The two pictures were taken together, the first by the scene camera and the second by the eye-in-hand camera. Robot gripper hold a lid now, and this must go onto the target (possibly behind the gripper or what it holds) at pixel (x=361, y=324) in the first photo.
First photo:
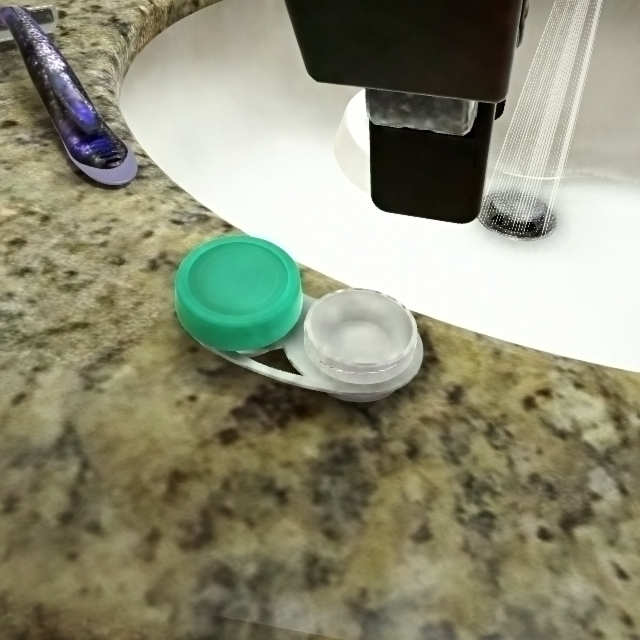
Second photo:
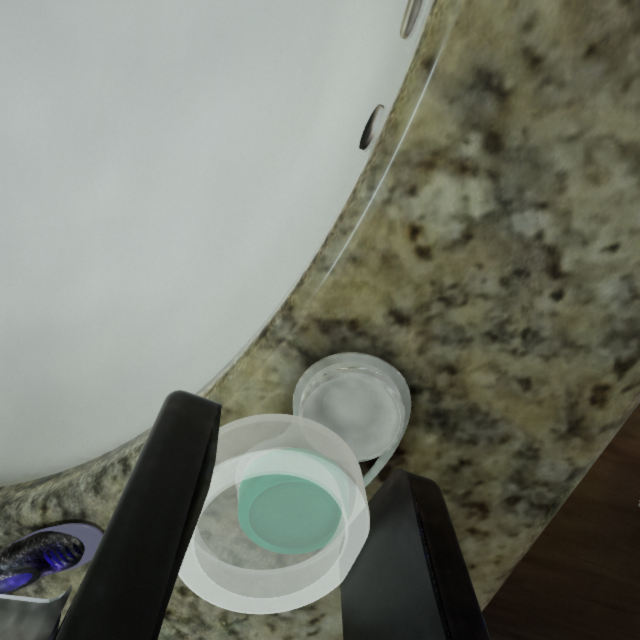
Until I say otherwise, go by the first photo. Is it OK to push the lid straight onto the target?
No. Swing the lid's back end 8° left and 9° to the far side, pivoting on its leading end. Shift the lid 4.1 mm left and 15.9 mm to the near side. Then push it straight on.

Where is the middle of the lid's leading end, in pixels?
(404, 157)

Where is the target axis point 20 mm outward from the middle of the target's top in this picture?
(370, 259)

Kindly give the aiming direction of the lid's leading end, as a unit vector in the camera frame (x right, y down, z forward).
[-0.17, 0.57, 0.80]

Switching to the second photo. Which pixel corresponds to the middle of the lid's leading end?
(270, 498)

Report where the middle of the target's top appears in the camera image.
(351, 420)

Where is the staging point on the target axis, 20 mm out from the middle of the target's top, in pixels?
(351, 475)

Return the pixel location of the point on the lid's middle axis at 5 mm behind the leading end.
(271, 519)

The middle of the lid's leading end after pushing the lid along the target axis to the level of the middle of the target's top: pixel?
(296, 387)

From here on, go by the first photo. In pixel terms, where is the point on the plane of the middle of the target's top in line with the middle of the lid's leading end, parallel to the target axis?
(384, 284)
